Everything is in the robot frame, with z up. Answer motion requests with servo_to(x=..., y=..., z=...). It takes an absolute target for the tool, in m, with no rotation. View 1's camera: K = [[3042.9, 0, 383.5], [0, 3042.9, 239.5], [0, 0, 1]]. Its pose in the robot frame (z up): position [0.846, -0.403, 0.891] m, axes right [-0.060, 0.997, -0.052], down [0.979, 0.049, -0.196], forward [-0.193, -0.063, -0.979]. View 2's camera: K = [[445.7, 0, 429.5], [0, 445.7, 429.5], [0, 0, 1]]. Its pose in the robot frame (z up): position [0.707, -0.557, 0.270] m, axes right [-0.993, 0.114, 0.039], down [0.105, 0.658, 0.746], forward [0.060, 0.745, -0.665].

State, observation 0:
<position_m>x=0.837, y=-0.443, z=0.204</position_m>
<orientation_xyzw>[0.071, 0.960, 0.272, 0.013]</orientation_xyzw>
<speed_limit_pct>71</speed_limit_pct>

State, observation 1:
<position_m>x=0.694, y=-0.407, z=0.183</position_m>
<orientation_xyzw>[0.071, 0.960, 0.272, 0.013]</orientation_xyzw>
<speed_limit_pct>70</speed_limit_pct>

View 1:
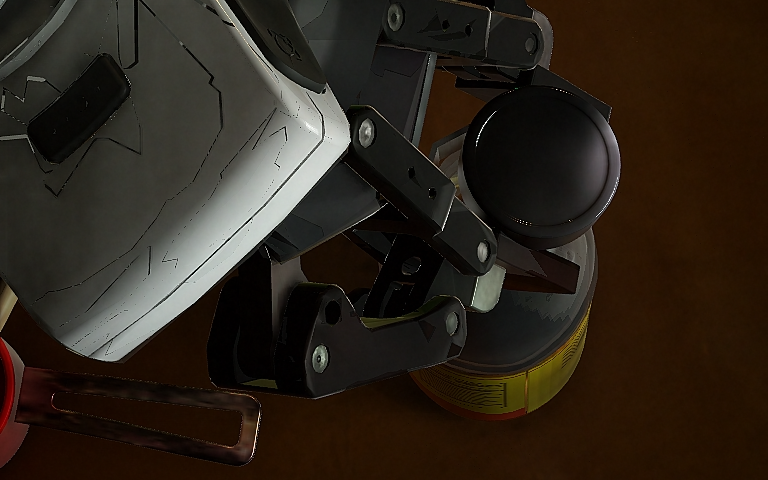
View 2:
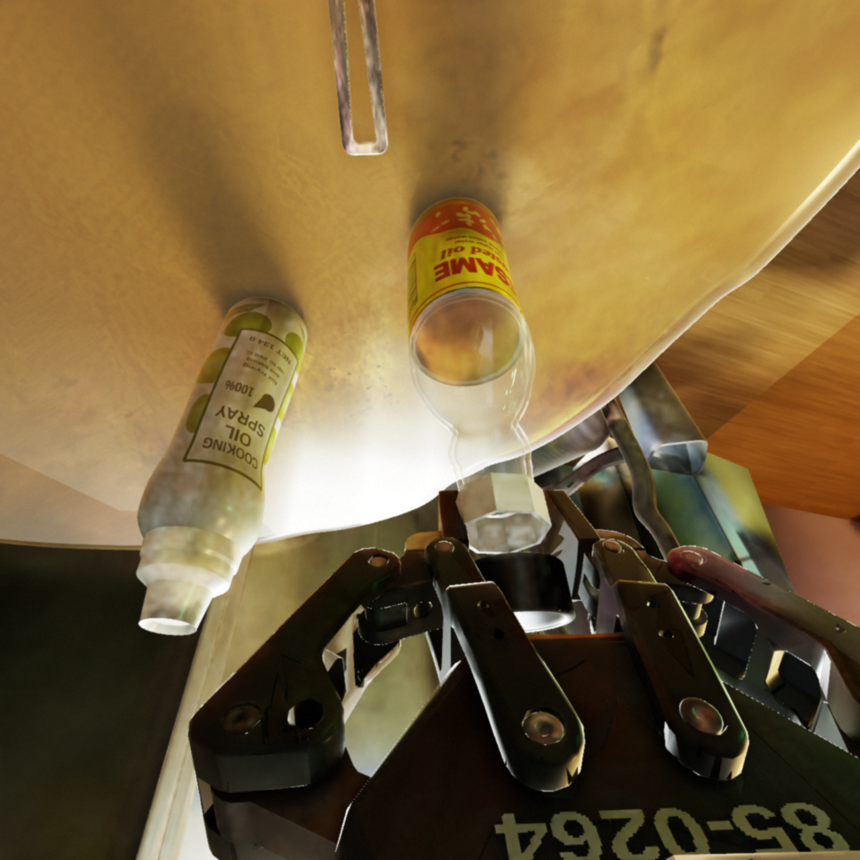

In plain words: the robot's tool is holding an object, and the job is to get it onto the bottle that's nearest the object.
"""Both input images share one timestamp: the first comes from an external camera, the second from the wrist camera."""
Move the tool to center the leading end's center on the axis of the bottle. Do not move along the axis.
servo_to(x=0.695, y=-0.419, z=0.183)
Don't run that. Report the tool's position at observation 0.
x=0.837, y=-0.443, z=0.204
